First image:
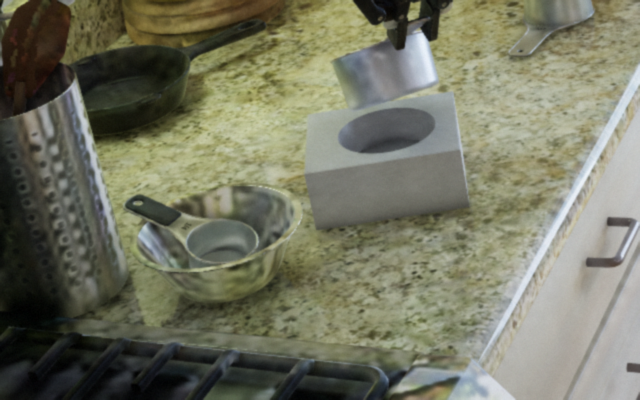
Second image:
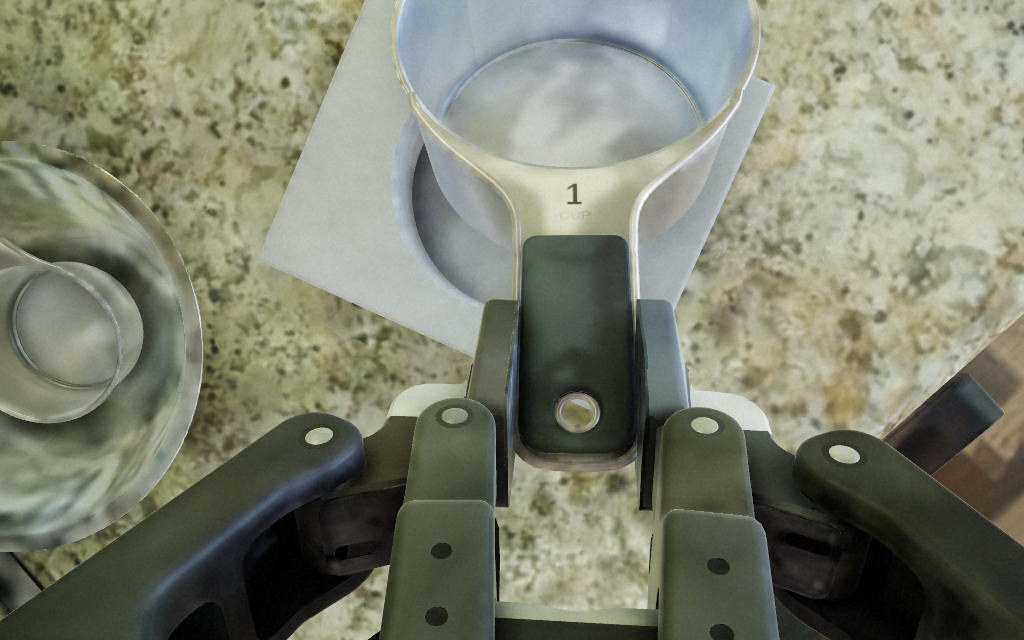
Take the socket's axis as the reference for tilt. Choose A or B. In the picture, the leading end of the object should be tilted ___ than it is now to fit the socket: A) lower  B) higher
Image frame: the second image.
B
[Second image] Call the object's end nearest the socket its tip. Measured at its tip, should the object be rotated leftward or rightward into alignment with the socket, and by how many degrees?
Rightward, 2°
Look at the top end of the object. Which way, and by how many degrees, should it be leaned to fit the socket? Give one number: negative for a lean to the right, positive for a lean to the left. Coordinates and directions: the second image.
+2°
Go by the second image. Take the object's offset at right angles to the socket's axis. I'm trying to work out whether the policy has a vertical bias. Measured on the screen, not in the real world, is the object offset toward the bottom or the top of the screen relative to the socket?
Top
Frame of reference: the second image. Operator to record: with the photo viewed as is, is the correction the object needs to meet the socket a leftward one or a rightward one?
Leftward
